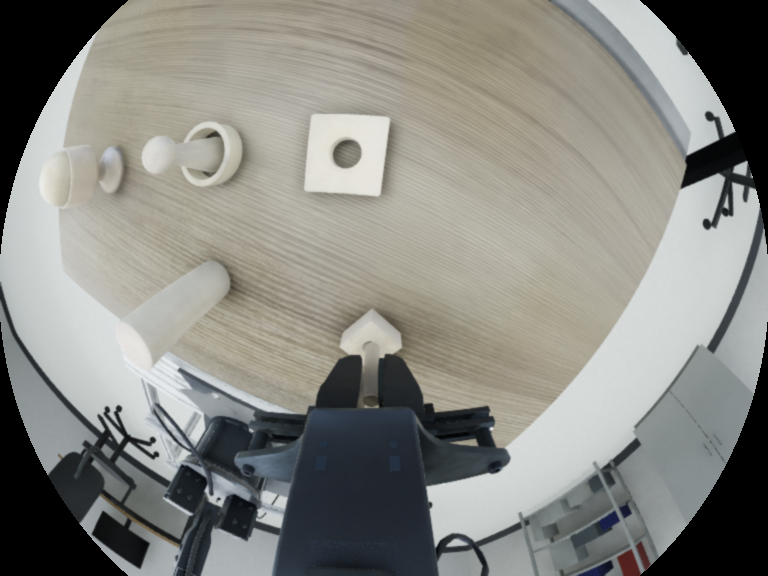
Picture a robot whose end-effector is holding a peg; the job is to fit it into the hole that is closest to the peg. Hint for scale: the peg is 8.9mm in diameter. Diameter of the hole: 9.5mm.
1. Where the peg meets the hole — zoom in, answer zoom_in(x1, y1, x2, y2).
zoom_in(320, 290, 420, 390)
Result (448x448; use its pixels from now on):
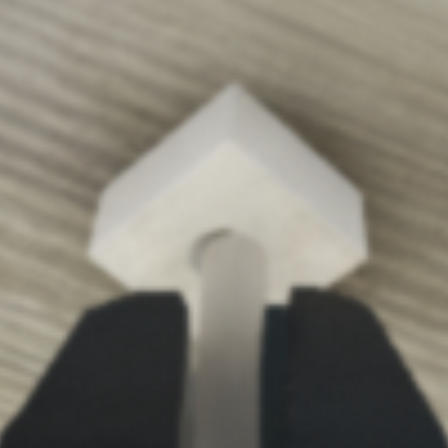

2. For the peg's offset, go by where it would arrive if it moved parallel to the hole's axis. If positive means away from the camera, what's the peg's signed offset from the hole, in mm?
-7.0 mm

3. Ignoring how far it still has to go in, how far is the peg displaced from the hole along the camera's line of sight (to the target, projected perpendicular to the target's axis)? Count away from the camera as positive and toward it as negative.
-7.0 mm

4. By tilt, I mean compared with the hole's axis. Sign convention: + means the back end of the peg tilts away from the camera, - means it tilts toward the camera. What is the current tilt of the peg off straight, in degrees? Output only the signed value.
-3

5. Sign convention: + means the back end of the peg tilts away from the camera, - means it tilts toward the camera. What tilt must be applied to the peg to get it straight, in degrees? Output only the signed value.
+3

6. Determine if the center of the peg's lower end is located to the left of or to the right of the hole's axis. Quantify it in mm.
right, 1.6 mm

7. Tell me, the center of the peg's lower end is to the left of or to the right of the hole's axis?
right

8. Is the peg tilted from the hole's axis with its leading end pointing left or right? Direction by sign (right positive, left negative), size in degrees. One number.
-1

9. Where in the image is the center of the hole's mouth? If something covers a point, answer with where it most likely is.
(223, 258)

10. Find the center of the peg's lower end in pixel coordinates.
(235, 258)

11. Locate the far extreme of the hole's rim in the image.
(221, 284)

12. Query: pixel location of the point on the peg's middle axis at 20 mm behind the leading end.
(233, 347)

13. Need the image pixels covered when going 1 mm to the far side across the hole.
5.4

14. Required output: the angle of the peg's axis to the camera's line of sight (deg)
34 degrees

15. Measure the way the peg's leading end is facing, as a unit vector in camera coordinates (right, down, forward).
[-0.02, -0.36, 0.93]

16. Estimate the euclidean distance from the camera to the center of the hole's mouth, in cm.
17.6 cm

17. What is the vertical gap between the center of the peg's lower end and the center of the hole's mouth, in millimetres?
9.1 mm

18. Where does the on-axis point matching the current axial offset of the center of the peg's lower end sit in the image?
(220, 296)

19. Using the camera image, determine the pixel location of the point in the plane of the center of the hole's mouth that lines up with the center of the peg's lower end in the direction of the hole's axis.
(237, 220)

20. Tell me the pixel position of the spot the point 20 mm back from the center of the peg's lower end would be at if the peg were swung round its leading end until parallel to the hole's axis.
(229, 353)
